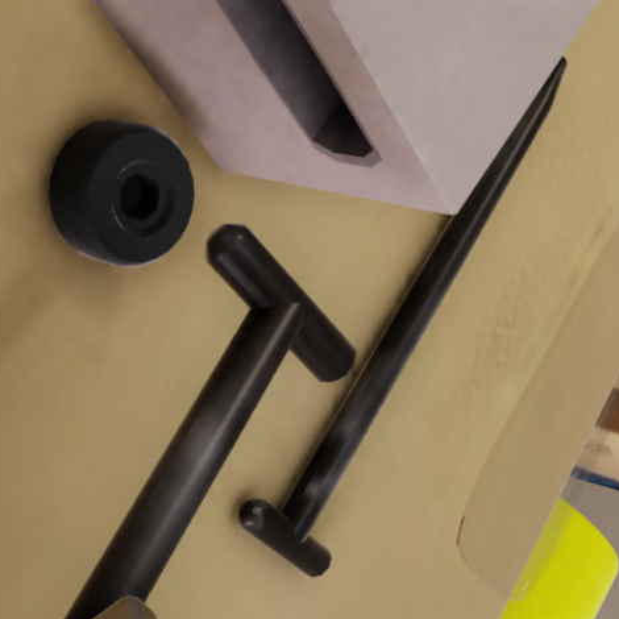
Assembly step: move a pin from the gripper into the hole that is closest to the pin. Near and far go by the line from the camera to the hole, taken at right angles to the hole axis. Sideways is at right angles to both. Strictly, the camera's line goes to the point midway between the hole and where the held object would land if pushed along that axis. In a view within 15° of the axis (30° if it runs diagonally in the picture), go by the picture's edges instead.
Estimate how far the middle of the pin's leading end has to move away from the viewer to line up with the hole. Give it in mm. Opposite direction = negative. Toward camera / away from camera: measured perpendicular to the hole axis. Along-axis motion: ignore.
-0.8

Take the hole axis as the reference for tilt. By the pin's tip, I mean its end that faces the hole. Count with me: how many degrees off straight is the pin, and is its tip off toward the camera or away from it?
9 degrees, away from the camera.

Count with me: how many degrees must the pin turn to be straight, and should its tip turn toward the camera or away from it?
9 degrees, toward the camera.

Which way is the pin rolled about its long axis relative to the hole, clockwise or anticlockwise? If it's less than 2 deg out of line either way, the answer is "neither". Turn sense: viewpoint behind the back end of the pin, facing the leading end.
Anticlockwise

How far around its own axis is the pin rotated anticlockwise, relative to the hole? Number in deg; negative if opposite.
10

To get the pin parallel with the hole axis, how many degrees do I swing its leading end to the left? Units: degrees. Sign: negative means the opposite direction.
-4

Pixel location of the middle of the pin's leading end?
(294, 286)

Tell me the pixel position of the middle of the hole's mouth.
(293, 69)

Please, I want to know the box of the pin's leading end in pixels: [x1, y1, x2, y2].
[213, 211, 368, 352]

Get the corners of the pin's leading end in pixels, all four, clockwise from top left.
(213, 216), (245, 211), (368, 351), (337, 352)

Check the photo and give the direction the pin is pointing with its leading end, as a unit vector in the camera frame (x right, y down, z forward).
[0.40, -0.80, 0.45]

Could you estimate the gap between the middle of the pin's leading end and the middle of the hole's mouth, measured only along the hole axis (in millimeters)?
17.4 mm

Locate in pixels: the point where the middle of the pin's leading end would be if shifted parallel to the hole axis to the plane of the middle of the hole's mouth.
(391, 150)
